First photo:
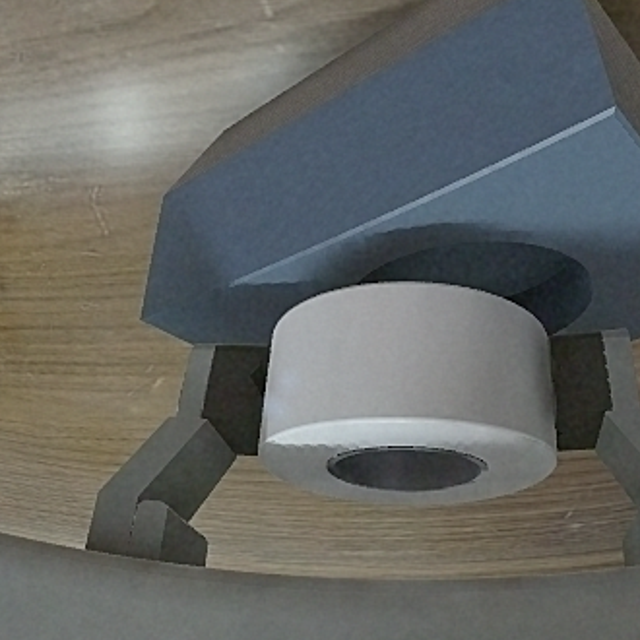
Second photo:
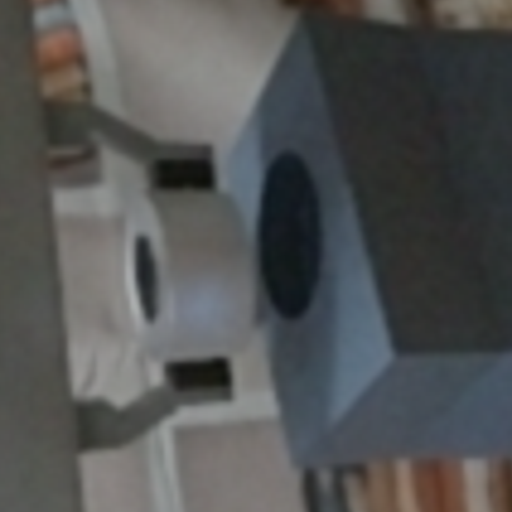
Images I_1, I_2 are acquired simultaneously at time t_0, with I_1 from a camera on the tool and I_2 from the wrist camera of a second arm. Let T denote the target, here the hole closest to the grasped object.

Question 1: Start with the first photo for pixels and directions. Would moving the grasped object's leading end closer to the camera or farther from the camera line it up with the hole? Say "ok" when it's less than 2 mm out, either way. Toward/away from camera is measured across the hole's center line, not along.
Farther
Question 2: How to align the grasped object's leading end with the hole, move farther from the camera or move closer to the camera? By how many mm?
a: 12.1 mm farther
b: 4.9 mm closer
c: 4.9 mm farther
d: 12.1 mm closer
a
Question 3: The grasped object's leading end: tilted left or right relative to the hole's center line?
Right
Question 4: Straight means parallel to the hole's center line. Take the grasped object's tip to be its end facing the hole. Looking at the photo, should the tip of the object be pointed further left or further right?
It should be pointed further left.
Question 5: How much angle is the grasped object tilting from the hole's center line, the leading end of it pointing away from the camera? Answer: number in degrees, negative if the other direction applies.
2
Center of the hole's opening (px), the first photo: [471, 307]
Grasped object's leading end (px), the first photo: [410, 350]
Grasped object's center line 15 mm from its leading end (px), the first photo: [408, 421]
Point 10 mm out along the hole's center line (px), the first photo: [474, 348]
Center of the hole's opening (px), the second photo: [287, 236]
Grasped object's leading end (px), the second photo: [228, 274]
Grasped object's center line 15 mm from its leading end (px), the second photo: [179, 275]
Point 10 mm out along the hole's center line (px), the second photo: [256, 235]
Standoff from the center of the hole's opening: 14.7 mm
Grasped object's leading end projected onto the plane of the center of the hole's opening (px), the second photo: [274, 274]
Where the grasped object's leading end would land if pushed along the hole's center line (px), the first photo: [407, 285]
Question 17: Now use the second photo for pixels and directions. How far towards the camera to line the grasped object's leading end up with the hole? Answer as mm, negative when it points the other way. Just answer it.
12.6
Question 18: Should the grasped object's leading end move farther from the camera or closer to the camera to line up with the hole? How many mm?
12.6 mm closer
